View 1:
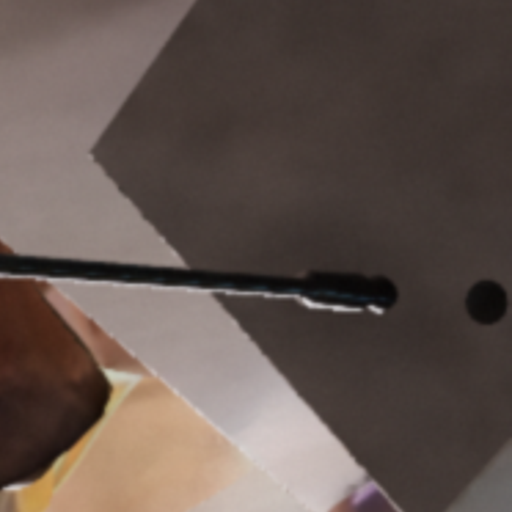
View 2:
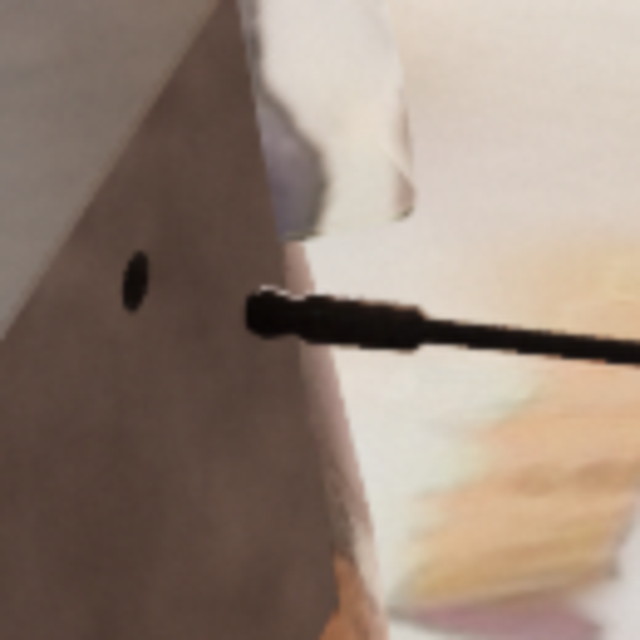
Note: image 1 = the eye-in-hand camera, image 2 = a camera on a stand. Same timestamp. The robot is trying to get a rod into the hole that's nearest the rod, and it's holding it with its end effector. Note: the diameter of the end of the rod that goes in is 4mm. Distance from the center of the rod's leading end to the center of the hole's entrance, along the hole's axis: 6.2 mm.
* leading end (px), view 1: [387, 294]
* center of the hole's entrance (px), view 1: [486, 302]
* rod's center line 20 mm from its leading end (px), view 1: [265, 284]
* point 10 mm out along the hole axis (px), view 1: [428, 291]
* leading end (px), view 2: [247, 310]
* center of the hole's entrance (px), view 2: [135, 282]
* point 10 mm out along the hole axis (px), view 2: [259, 303]
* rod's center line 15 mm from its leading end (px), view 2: [435, 331]
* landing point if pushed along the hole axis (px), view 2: [171, 297]
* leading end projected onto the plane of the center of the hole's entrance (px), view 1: [423, 300]

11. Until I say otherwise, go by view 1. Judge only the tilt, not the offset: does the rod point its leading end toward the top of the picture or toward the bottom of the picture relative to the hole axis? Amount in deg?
3.4° up

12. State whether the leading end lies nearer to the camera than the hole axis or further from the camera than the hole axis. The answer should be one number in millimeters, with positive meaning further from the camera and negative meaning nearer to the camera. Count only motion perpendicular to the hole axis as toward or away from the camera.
7
